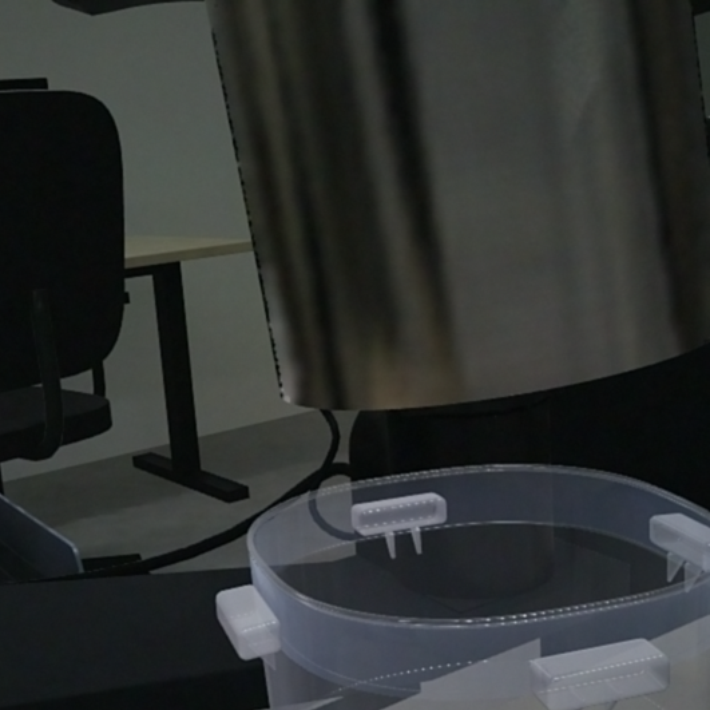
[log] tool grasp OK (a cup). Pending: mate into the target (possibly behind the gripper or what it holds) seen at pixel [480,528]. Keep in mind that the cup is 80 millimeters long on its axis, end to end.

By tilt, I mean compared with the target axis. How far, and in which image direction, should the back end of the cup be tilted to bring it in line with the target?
6° to the right
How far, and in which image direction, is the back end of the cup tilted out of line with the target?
6° to the left
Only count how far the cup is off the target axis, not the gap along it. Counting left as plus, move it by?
3.9 mm
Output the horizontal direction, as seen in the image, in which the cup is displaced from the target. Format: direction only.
right
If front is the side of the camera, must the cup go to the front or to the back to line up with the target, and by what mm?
To the back, 9.0 mm.
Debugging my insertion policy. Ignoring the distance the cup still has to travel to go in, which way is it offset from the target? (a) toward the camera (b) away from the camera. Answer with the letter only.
a
